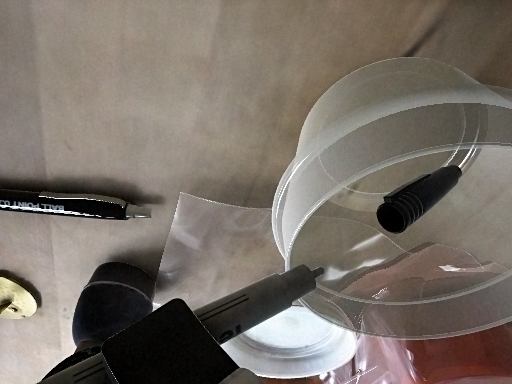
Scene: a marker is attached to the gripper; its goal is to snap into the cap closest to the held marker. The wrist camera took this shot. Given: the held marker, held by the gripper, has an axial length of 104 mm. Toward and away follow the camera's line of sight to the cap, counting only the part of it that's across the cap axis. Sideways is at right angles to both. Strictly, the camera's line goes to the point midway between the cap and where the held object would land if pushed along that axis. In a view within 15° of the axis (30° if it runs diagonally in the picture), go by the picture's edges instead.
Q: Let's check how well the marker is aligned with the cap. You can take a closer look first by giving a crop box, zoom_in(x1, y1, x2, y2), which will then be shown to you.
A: zoom_in(250, 154, 480, 384)
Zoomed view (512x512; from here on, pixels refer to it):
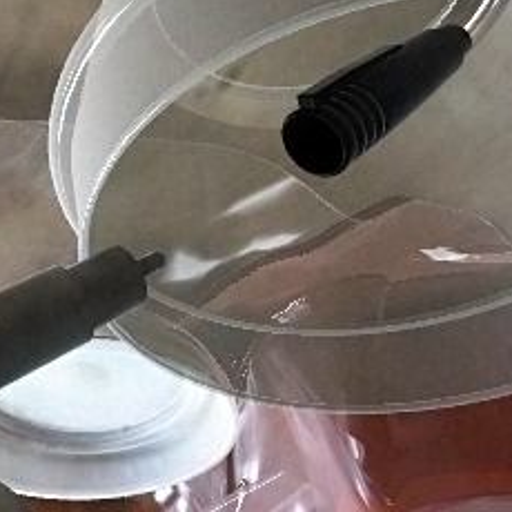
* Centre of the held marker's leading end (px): x=164, y=256
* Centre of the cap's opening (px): x=313, y=144
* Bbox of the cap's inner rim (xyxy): [284, 114, 343, 174]
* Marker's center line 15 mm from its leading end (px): x=81, y=298
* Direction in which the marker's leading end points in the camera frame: [0.84, -0.28, 0.46]
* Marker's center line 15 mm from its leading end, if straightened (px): x=92, y=310
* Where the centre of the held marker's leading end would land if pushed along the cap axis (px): x=302, y=154
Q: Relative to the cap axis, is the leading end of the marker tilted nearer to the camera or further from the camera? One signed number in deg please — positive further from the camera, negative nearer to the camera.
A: -3
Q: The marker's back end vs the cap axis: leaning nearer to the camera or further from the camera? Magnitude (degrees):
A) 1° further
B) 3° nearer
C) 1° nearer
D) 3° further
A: D
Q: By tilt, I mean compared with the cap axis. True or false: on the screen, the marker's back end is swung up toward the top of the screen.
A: True
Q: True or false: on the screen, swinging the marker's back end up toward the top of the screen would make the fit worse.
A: True
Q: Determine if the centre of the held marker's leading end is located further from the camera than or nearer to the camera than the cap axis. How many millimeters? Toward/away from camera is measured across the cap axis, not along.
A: 3.3 mm further
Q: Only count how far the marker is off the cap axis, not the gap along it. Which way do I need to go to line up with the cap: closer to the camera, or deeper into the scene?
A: Closer to the camera.
